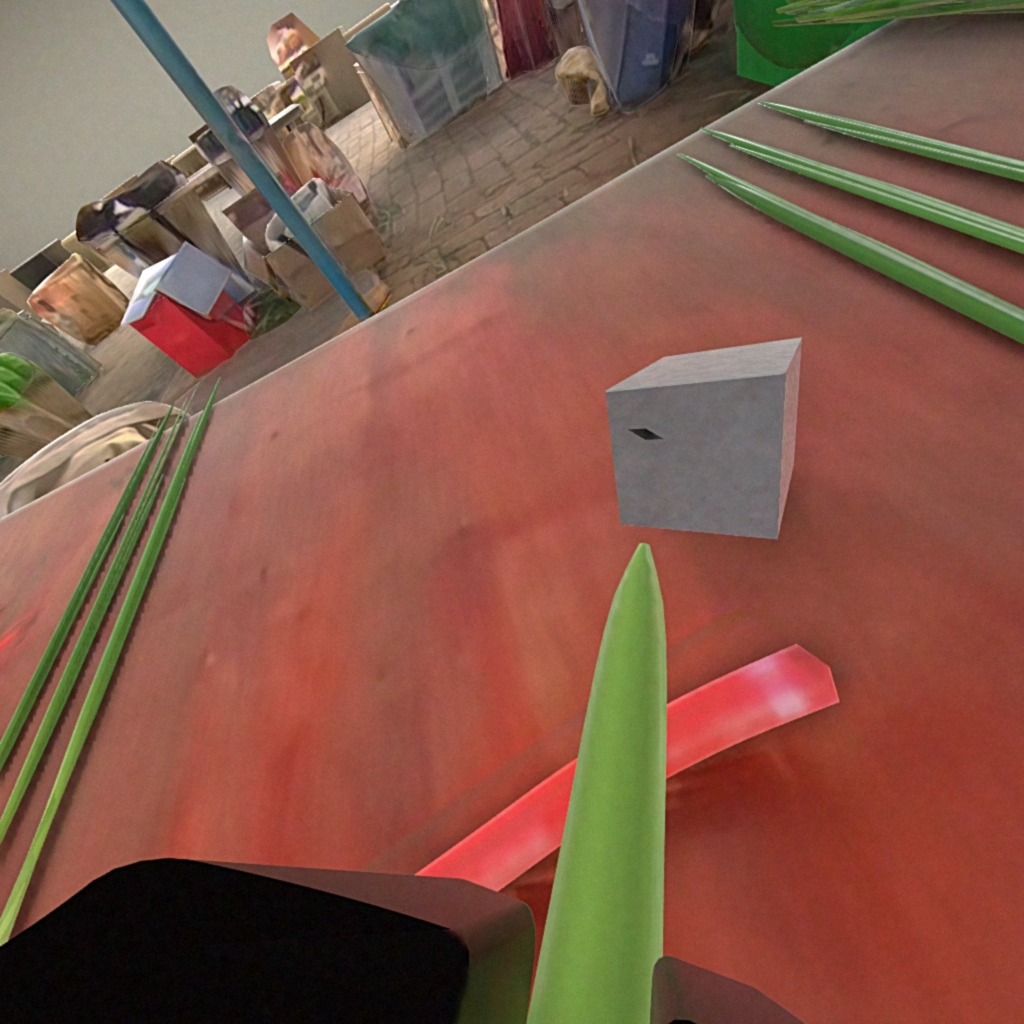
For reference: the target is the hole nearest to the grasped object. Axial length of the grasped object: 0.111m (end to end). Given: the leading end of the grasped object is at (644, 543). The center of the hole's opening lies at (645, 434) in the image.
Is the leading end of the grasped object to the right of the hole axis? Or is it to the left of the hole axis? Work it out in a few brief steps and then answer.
Leading end at (644, 543), hole at (645, 434)
Gap along the axis ≈ 25.9 mm
Pushed straight in, it lands at (690, 475)
Its miss has a component of 52.4 px to the right
Scale that way ≈ 5.49 px/mm
Offset = 52.4 / 5.49 = 9.5 mm
Answer: Right

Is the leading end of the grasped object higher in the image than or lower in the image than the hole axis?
Lower
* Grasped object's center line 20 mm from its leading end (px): (633, 645)
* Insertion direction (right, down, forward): [0.56, -0.44, 0.71]
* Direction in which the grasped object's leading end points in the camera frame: [0.32, -0.47, 0.83]
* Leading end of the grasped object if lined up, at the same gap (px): (587, 487)
